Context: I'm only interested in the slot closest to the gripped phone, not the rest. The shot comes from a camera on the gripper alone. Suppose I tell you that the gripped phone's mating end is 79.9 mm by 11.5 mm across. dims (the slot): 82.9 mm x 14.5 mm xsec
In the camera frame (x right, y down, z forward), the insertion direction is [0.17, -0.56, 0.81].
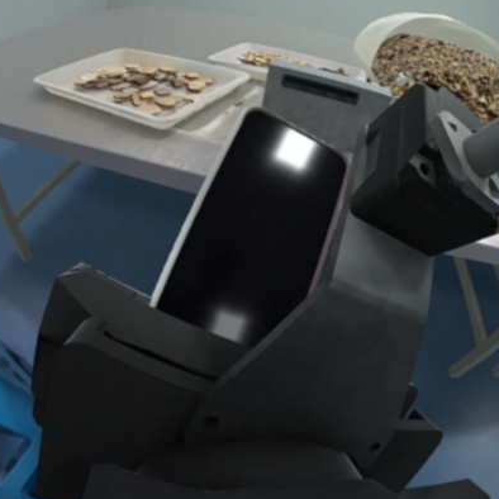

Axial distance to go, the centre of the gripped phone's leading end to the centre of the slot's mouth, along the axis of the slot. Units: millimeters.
Hard to tell at this size: about 129 to 163 mm. A closer look would settle it.
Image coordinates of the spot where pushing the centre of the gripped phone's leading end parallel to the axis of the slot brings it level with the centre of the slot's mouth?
(317, 80)
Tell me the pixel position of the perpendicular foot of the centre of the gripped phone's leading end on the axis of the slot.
(305, 146)
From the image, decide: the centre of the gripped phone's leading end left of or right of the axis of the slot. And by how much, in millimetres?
Left, 6 mm
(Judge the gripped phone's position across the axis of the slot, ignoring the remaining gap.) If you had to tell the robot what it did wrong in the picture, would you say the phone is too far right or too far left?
I'd say it's too far left.
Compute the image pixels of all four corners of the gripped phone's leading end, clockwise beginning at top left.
(256, 103), (348, 154), (339, 160), (251, 112)
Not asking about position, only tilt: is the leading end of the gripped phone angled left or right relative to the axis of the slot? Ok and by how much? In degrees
Right, 4.3°
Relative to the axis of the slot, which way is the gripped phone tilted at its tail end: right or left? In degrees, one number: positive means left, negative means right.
4.3
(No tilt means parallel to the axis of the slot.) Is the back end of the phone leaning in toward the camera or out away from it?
away
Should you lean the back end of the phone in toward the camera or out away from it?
toward
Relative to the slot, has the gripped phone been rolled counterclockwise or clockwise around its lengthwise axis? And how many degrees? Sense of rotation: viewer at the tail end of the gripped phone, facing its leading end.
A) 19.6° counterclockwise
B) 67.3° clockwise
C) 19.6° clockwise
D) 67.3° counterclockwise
C
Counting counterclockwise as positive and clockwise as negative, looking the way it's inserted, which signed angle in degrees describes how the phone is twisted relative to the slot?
-19.6°
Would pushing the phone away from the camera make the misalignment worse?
No
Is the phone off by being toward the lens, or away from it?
Toward the lens, 9 mm.
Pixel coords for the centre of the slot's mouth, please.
(320, 89)
